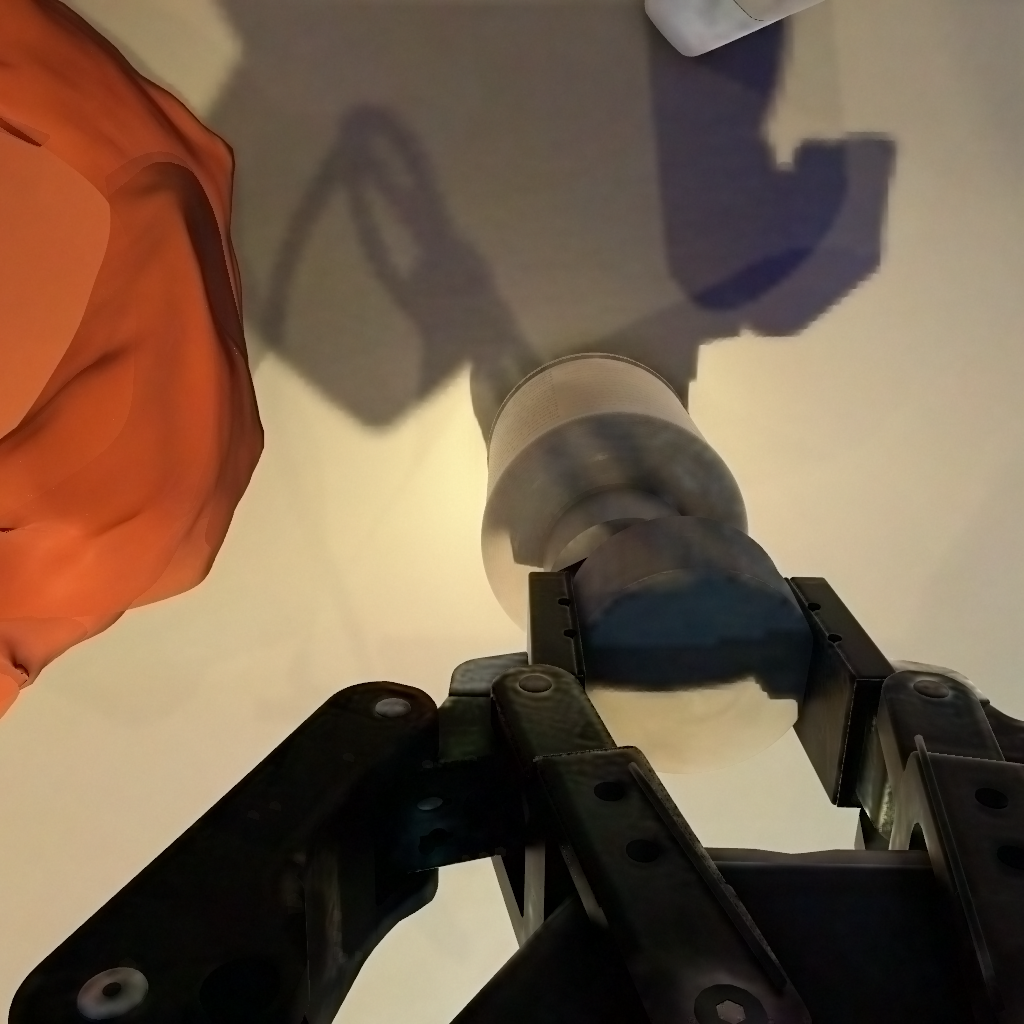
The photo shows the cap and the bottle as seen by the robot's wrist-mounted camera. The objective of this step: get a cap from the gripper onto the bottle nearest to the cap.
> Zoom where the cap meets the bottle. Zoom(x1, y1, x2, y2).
zoom(470, 380, 890, 800)
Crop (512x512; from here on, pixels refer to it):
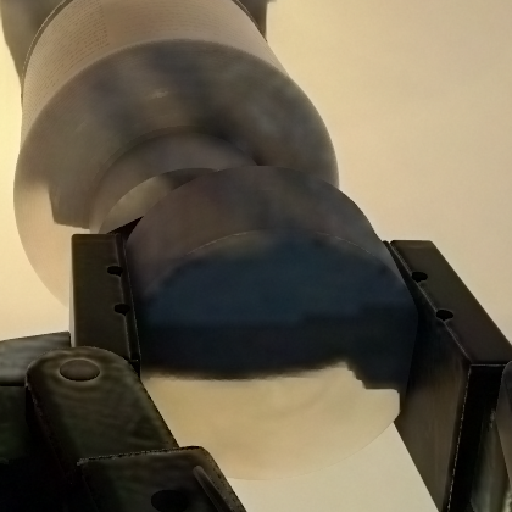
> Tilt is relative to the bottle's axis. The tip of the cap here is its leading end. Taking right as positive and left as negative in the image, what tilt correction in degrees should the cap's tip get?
-2°
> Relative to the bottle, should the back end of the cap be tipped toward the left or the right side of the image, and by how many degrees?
Toward the right side, 2 degrees
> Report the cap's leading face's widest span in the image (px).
269
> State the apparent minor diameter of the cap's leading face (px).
225
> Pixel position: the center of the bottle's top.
[193, 262]
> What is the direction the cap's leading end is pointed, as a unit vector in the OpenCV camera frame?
[0.01, -0.44, 0.90]
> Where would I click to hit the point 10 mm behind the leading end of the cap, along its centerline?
[259, 324]
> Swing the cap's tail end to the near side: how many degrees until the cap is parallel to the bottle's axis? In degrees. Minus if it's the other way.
5
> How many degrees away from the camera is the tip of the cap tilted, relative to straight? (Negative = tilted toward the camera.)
-5°
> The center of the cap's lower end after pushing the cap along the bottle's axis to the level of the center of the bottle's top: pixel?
[235, 247]
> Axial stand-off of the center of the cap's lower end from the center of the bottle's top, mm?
12.9 mm
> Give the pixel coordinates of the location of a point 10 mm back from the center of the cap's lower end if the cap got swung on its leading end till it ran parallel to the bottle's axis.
[260, 317]
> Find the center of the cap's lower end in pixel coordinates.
[249, 285]
